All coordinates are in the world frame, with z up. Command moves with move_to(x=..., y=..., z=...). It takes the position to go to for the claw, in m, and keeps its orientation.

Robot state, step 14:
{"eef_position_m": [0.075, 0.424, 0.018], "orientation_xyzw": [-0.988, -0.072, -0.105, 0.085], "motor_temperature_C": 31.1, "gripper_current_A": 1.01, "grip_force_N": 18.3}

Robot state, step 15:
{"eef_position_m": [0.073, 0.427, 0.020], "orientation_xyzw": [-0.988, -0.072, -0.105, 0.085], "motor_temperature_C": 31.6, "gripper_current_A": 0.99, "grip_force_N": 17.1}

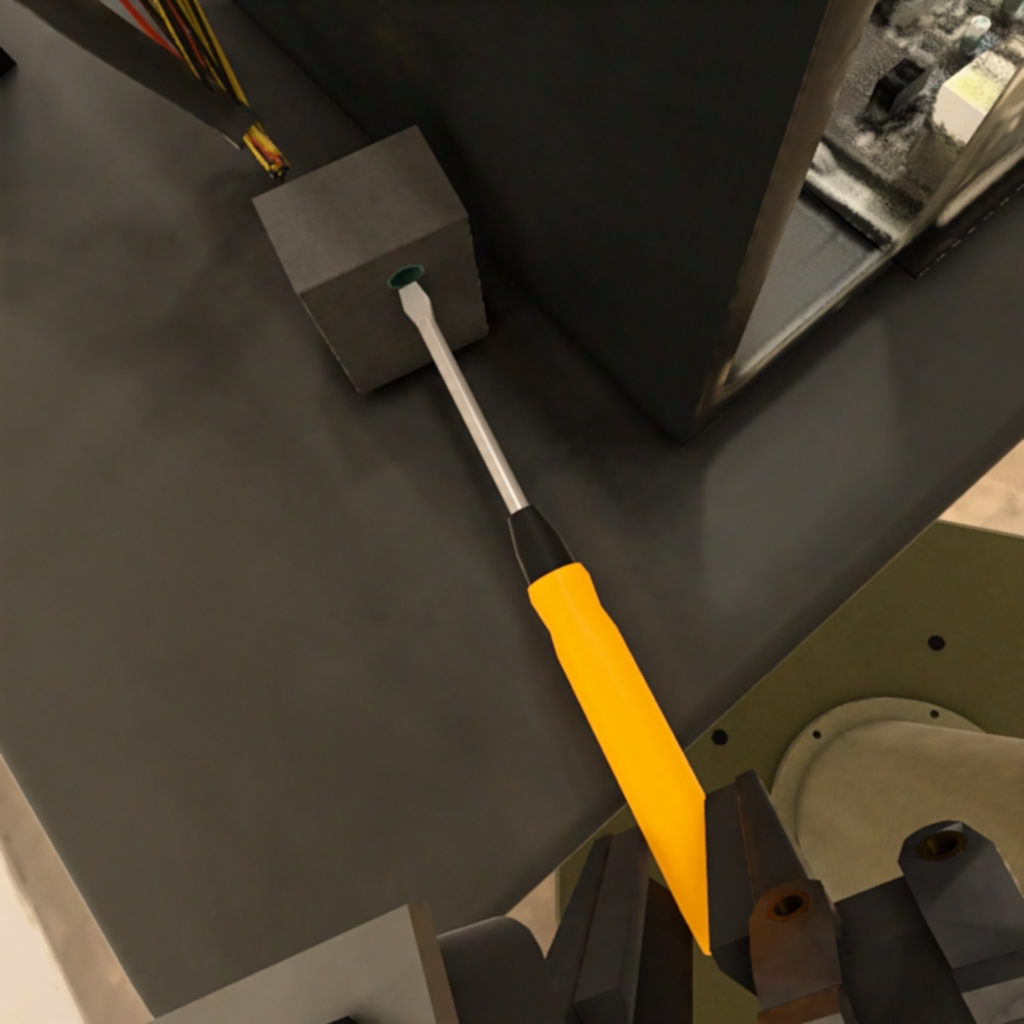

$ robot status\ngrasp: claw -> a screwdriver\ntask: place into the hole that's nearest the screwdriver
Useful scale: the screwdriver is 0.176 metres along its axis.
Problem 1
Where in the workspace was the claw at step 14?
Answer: [0.075, 0.424, 0.018]
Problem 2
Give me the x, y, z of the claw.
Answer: [0.073, 0.427, 0.020]
